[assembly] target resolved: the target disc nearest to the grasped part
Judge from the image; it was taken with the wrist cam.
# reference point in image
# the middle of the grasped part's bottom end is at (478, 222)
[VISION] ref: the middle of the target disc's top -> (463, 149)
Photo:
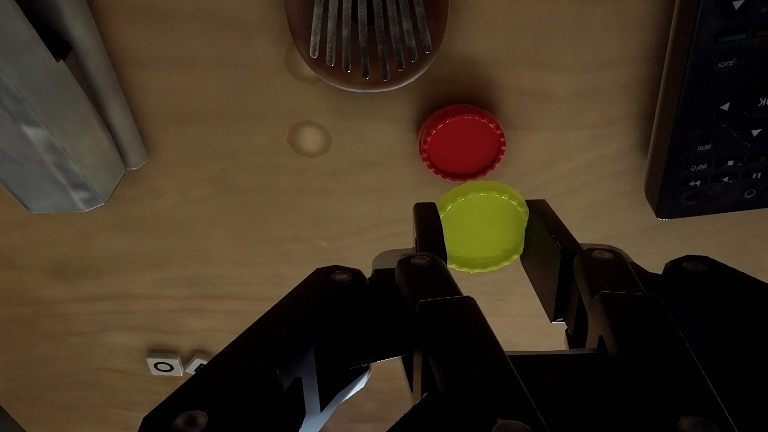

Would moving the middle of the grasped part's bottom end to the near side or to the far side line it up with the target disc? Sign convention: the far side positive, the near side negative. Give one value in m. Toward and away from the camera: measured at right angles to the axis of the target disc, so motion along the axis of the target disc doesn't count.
0.004

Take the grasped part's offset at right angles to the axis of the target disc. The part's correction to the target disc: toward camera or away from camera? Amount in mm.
Away from camera, 4 mm.

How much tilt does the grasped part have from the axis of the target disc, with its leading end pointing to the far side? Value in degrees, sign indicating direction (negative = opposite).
6
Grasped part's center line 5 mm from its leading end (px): (480, 232)
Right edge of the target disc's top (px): (506, 141)
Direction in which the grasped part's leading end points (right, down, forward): [-0.01, -0.58, 0.82]
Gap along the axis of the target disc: 0.045 m
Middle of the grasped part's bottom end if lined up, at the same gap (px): (477, 230)
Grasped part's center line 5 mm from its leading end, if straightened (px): (480, 233)
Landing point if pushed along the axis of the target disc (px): (464, 141)
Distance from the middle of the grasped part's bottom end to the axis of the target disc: 0.004 m
